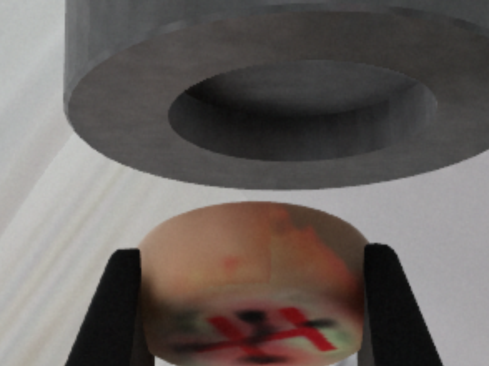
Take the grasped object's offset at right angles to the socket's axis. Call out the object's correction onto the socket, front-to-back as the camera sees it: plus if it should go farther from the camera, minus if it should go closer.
+3.6 mm
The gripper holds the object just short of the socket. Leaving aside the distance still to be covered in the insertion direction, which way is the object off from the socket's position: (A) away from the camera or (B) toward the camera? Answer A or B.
B
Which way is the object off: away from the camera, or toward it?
toward
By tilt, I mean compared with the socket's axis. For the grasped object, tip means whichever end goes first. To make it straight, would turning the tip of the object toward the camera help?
Yes
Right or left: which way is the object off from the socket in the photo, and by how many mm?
Left, 5.9 mm
